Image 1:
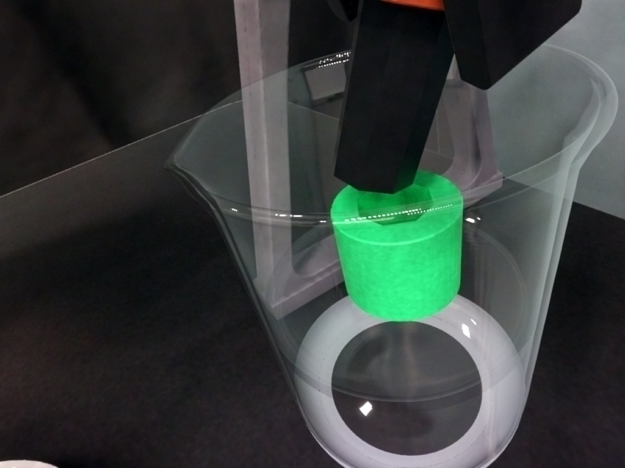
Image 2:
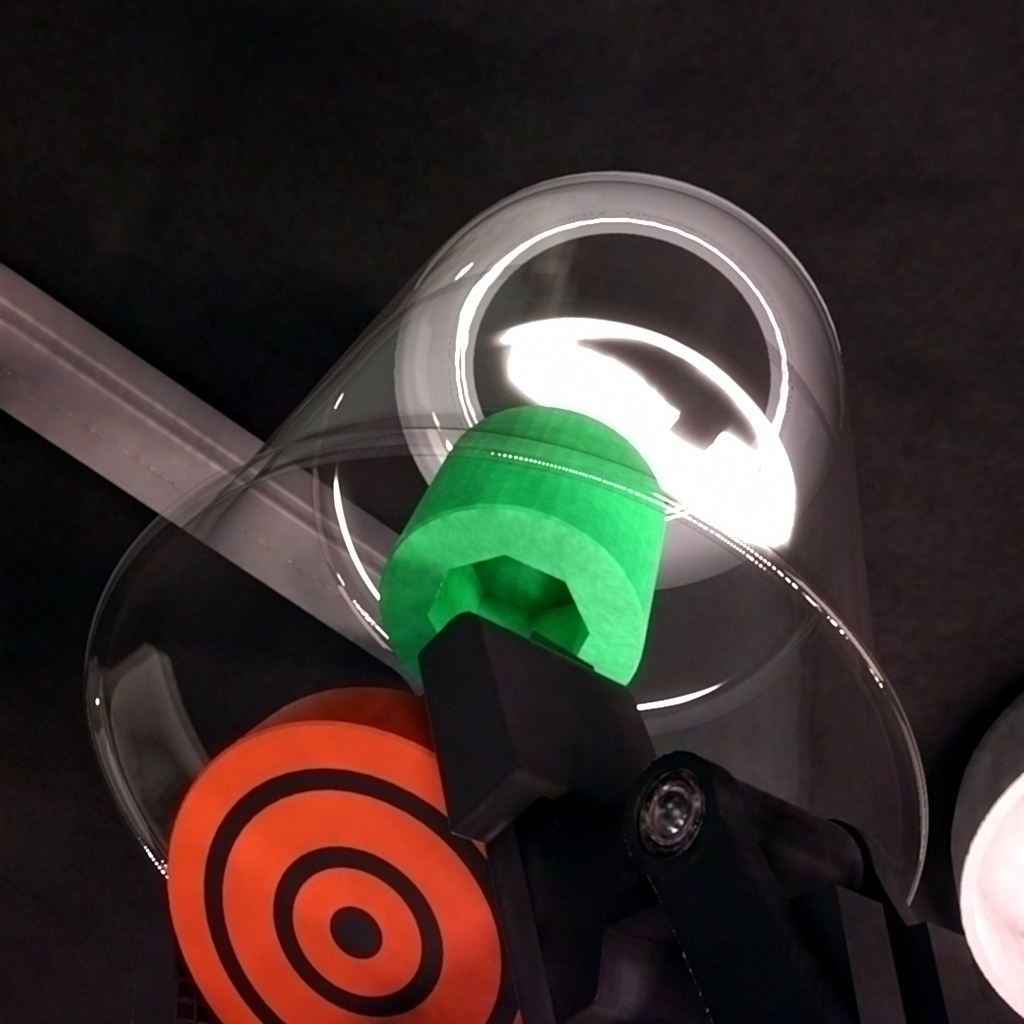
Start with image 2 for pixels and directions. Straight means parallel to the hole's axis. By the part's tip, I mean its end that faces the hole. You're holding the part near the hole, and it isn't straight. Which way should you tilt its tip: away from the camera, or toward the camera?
toward
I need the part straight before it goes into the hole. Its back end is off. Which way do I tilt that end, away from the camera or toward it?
Away from the camera.
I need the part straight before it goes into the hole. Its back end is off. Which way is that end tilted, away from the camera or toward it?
Toward the camera.
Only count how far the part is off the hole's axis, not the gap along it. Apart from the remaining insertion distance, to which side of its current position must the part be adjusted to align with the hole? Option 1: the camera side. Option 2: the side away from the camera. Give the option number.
1
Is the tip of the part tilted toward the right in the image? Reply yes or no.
yes
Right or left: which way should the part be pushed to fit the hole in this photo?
It should be pushed to the left.
